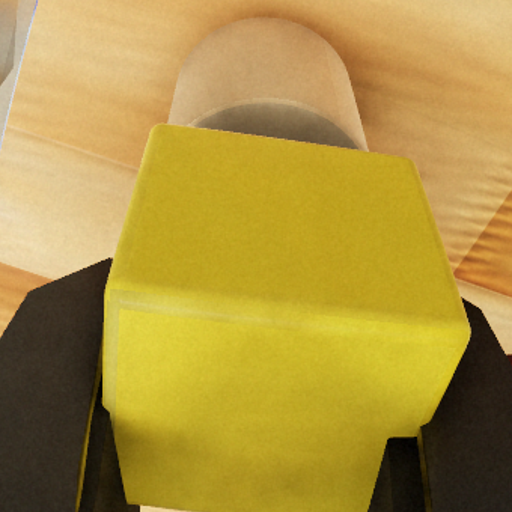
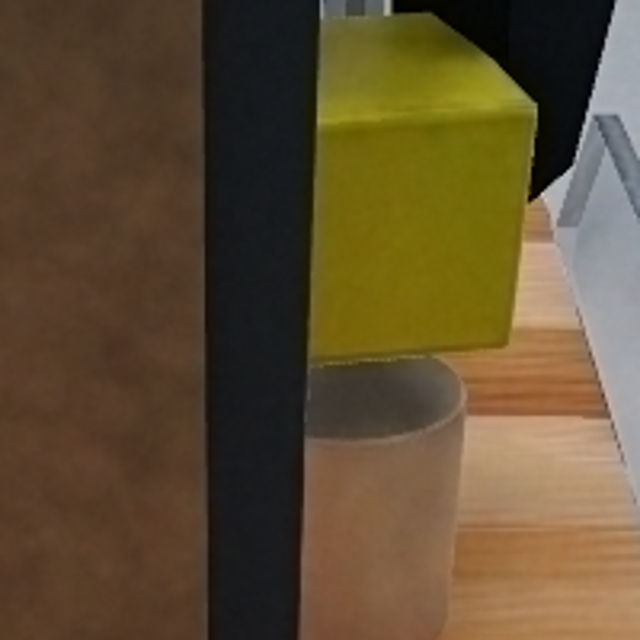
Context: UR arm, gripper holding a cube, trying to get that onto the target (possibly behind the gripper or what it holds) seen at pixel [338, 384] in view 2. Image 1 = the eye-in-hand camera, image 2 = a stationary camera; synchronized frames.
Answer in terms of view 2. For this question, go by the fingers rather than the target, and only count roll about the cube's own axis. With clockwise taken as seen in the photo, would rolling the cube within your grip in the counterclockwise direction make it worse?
No

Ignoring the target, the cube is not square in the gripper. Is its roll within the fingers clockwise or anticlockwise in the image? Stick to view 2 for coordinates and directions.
Clockwise
